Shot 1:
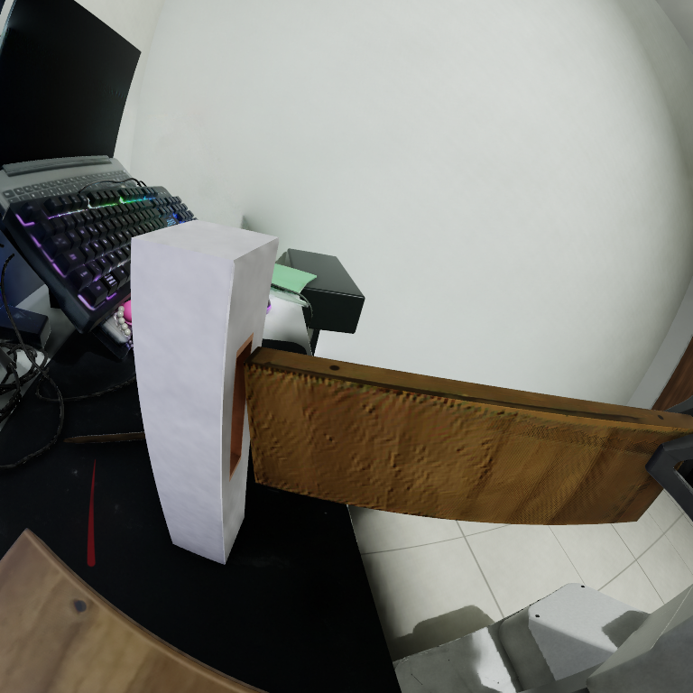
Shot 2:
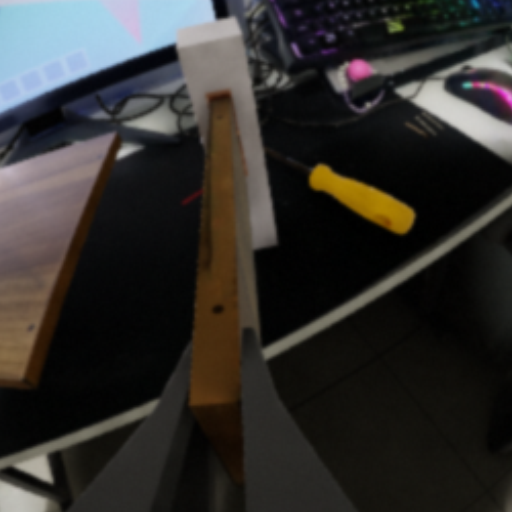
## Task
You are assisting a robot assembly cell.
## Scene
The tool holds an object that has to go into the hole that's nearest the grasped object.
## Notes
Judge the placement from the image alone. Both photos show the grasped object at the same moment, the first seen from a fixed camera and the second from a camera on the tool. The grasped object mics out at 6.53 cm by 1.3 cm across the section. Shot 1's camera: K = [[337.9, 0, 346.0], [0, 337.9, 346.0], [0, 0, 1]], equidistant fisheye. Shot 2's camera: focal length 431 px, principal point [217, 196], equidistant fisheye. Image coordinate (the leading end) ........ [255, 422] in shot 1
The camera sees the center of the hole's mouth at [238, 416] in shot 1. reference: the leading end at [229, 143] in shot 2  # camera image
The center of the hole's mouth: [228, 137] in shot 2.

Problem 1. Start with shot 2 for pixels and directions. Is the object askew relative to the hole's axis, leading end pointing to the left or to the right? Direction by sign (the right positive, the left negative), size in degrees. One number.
4

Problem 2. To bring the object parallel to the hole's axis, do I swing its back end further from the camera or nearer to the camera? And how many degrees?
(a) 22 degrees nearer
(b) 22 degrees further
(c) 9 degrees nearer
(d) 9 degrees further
d

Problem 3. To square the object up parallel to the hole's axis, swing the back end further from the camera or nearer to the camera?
further
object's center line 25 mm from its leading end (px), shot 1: [312, 435]
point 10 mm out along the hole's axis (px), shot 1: [260, 423]
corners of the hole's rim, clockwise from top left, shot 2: [206, 97], [230, 92], [246, 173], [226, 177]
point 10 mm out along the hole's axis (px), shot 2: [229, 145]
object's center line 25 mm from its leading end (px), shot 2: [229, 161]
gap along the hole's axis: 0.008 m
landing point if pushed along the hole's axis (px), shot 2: [228, 137]
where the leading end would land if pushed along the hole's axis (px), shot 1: [238, 416]
